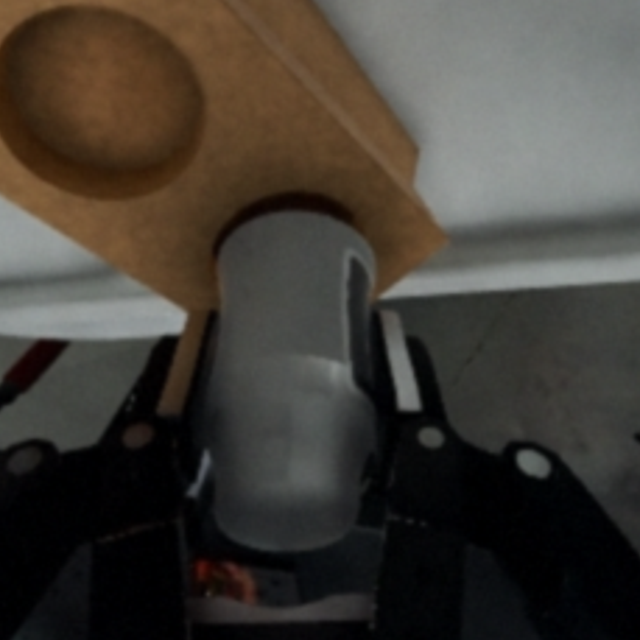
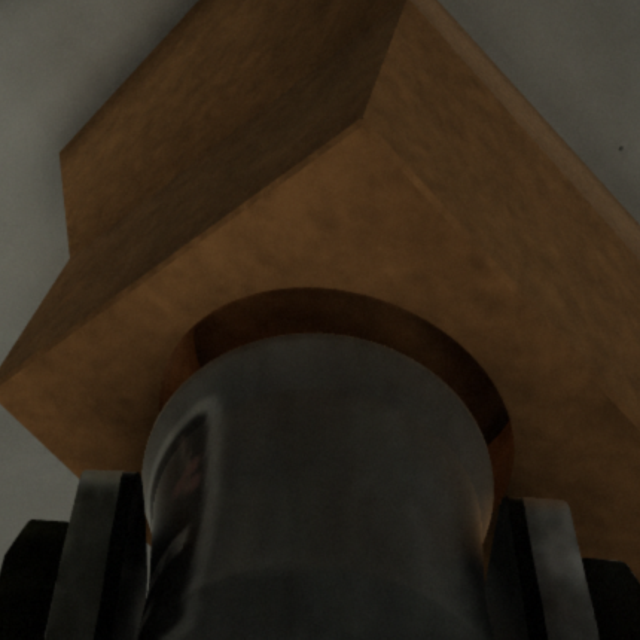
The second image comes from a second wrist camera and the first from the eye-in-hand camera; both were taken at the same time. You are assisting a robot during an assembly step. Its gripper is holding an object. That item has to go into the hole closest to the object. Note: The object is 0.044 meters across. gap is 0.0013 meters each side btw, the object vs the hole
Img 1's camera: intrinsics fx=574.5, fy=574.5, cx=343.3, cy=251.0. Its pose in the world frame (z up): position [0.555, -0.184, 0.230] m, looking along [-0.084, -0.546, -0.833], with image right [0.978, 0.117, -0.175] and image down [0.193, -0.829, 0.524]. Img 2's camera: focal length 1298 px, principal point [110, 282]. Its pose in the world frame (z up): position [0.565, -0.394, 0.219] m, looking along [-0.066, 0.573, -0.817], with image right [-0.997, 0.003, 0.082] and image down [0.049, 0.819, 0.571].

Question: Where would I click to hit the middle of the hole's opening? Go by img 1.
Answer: [291, 261]
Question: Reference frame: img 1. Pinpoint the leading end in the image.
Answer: [297, 269]
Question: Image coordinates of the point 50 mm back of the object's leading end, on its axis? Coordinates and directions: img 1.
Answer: [290, 433]
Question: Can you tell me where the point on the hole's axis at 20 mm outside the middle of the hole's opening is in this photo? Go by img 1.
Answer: [302, 304]
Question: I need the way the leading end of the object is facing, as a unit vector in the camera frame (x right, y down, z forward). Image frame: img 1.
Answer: [-0.03, -0.69, 0.72]
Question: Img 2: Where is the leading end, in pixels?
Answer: [314, 483]
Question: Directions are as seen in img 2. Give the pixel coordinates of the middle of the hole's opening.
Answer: [329, 435]
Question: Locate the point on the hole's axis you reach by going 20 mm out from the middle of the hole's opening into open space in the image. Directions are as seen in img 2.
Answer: [297, 542]
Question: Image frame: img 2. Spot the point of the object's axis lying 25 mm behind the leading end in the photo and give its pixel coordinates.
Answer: [313, 607]
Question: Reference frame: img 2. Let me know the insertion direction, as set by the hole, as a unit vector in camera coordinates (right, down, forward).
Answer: [0.32, -0.54, 0.78]
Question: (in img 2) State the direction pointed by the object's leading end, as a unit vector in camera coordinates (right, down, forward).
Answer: [0.14, -0.41, 0.90]
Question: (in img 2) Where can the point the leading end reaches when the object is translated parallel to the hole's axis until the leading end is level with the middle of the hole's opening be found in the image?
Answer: [324, 448]
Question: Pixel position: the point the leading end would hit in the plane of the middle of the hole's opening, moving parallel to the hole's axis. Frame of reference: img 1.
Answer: [293, 255]
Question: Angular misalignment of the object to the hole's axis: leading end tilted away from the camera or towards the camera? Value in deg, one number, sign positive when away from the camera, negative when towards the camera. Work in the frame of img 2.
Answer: 12
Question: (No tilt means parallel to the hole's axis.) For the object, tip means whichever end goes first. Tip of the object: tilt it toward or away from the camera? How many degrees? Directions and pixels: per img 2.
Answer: Toward, 12°
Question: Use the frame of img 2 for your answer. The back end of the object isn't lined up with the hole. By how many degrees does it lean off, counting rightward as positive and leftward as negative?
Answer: +9°
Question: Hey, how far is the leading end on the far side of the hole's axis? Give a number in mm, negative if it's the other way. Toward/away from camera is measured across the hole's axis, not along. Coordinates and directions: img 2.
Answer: 2.3
